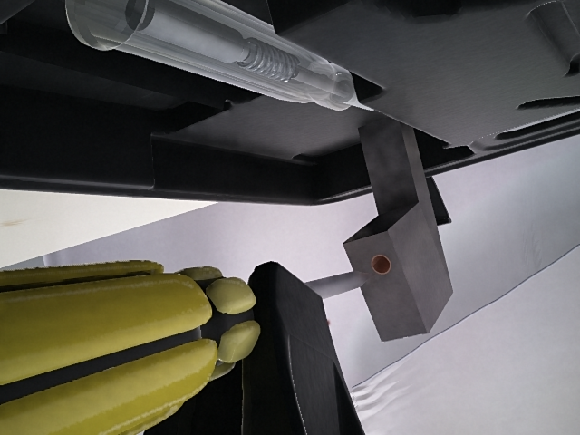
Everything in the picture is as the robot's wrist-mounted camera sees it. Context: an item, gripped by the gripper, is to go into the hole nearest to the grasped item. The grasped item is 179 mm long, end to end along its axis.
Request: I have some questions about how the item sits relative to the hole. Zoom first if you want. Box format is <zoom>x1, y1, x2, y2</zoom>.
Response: <zoom>310, 240, 430, 360</zoom>
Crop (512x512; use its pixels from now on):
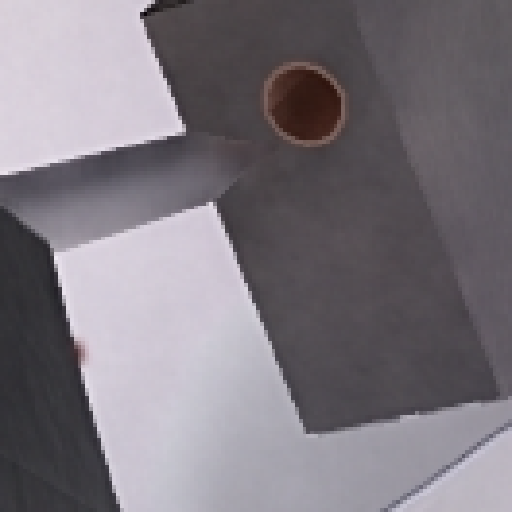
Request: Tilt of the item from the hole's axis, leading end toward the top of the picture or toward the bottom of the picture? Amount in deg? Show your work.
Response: Leading end at (243,154)
30 mm back along its center line: (109,192)
If it were straight, that would be at (74,324)
The difference has a component of 128.4 px toward the top of the picture
At about 14.98 px/mm, that's 128.4 / 14.98 = 8.6 mm
Its rear end leans asin(8.6 / 30) = 17° that way, so its leading end points toward the bottom of the picture
Final answer: Down, 17 degrees
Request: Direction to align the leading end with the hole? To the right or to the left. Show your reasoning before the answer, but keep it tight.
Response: Leading end at (243,154), hole at (304,104)
Gap along the axis ≈ 6.1 mm
Pushed straight in, it lands at (272,125)
Its miss has a component of 31.0 px to the left
Scale that way ≈ 13.25 px/mm
Offset = 31.0 / 13.25 = 2.3 mm
Final answer: Right
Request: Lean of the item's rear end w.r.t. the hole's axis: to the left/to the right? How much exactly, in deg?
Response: Right, 3 degrees
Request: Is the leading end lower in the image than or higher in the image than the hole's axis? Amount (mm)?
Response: Lower, 2.1 mm
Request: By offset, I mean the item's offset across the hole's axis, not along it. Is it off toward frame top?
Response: No
